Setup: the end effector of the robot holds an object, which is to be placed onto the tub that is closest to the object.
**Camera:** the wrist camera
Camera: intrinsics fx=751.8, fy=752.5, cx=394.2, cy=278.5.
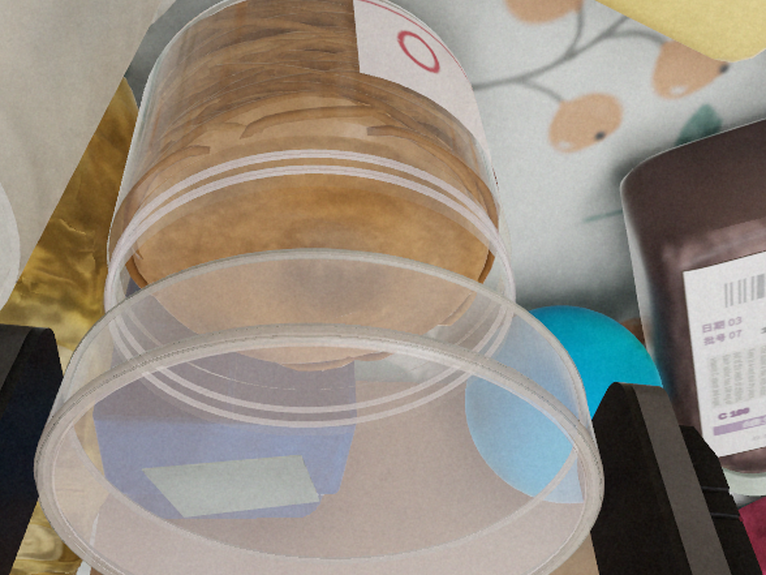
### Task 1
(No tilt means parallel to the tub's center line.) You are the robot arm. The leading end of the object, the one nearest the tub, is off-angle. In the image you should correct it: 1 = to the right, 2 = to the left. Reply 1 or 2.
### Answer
2

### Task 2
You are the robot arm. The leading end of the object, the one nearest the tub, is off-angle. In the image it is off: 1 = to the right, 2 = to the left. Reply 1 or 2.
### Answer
1

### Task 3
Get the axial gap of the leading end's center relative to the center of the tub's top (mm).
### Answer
31 mm

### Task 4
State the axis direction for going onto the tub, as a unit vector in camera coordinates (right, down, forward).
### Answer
[-0.08, -0.75, 0.66]

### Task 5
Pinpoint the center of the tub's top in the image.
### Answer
[316, 324]

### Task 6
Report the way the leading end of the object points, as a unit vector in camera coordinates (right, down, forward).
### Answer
[-0.01, -0.69, 0.73]

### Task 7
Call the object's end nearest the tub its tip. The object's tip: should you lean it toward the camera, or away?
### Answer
toward

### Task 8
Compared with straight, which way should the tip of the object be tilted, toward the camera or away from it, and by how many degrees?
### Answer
Toward the camera, 5°

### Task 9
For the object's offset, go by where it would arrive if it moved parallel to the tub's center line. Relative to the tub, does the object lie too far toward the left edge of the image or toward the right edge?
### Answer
It lies too far toward the right edge.

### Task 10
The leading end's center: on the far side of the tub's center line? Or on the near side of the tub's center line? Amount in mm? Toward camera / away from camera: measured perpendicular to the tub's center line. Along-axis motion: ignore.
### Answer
near side, 9 mm

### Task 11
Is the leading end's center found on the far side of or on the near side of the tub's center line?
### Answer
near side

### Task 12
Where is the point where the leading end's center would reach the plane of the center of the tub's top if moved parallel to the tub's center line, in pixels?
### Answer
[324, 294]

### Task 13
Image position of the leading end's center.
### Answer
[329, 439]

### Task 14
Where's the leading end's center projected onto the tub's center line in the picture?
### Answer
[319, 466]

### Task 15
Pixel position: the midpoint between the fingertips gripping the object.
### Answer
[339, 371]

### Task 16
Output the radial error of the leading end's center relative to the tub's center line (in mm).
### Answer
9 mm
